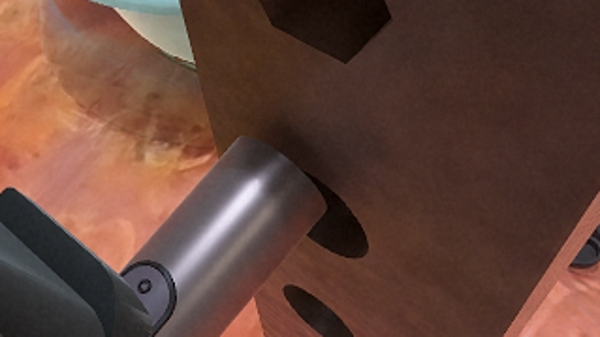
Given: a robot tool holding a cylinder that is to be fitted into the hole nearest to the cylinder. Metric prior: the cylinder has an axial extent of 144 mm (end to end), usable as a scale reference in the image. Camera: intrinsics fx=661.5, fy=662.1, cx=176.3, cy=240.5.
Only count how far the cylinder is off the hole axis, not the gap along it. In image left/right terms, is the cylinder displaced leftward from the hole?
Yes
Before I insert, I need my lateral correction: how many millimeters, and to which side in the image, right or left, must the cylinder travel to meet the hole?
10 mm, right
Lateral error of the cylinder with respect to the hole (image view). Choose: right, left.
Left
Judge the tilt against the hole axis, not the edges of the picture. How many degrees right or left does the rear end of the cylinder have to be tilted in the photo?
3° left.
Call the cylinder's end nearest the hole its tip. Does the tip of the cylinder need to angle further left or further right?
Further right
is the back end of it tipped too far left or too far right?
right
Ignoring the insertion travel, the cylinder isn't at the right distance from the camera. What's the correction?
Move it farther from the camera.
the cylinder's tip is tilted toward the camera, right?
yes
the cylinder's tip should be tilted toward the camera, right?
no
